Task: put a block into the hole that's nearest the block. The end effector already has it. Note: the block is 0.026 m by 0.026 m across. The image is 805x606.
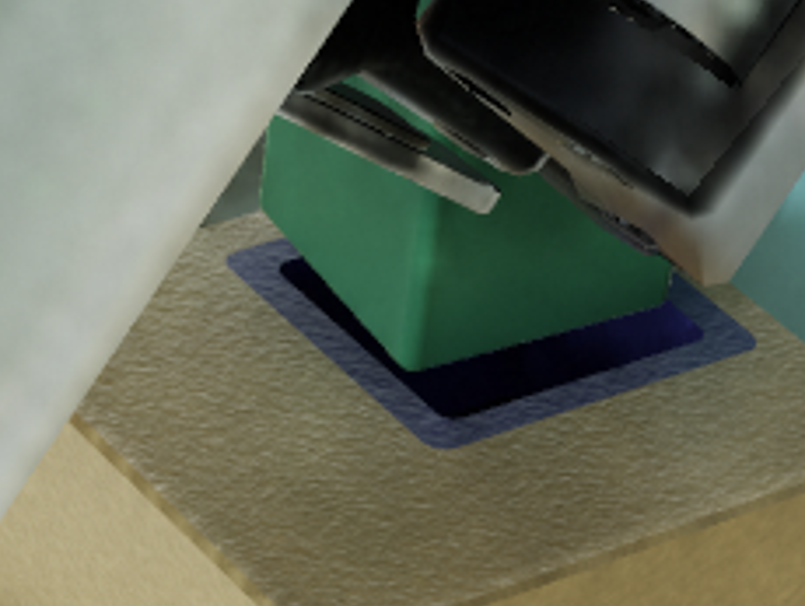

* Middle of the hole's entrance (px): (490, 301)
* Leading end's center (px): (462, 258)
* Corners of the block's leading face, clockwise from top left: (251, 207), (514, 143), (673, 308), (405, 381)
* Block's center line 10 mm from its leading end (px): (475, 161)
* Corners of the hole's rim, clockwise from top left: (271, 265), (531, 187), (711, 336), (447, 423)
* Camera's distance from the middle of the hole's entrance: 44.6 cm
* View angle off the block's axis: 55 deg
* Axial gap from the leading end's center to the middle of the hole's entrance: 3.1 mm
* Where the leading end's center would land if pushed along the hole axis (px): (459, 288)
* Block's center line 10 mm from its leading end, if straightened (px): (470, 157)
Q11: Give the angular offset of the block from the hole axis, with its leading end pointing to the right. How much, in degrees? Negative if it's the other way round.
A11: -3
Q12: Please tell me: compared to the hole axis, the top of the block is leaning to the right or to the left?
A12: Right
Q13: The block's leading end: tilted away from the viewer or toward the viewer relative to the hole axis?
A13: Away
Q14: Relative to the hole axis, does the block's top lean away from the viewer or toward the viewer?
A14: Toward
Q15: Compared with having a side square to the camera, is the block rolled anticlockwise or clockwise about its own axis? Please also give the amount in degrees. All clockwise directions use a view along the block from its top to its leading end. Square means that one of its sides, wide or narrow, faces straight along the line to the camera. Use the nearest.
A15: 35 deg anticlockwise
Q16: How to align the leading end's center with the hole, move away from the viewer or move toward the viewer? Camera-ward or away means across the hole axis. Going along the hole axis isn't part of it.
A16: Toward
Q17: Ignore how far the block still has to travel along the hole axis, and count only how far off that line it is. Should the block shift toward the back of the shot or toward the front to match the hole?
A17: Toward the front
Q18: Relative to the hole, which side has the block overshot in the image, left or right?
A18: Left
